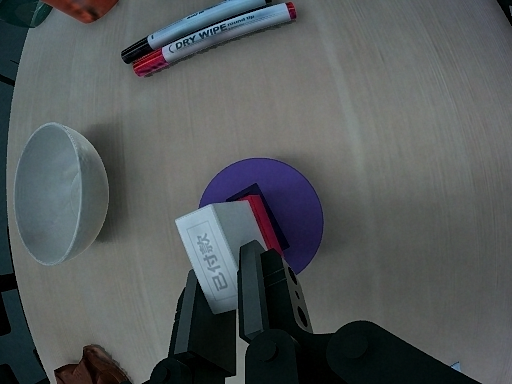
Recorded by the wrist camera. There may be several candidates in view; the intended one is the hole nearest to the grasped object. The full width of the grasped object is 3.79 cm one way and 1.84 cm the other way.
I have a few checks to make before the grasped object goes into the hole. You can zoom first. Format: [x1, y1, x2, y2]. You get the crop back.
[160, 130, 340, 310]
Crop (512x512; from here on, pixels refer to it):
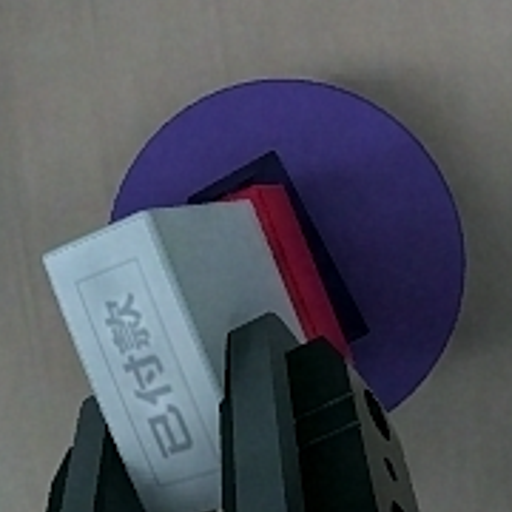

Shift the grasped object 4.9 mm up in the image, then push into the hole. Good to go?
No. Turn the grasped object 6 degrees counterclockwise, as seen from its back end. Then make that move, and guide it straight in.

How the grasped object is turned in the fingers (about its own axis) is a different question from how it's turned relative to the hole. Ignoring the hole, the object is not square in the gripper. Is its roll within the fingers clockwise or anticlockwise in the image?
Clockwise

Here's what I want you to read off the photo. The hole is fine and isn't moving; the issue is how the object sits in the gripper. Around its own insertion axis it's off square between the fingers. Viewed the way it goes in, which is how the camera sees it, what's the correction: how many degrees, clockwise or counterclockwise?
5 degrees counterclockwise

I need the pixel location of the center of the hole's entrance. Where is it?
(275, 265)

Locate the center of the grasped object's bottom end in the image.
(276, 291)

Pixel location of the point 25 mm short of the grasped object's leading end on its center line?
(242, 314)

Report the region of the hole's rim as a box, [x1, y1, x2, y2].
[184, 148, 370, 378]

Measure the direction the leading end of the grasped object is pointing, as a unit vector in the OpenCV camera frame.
[0.22, 0.00, 0.98]

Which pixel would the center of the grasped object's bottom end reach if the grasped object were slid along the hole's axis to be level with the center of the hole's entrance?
(279, 290)

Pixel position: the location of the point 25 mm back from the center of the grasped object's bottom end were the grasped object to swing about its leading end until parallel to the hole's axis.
(241, 309)

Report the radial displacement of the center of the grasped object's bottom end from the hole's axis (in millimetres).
5.0
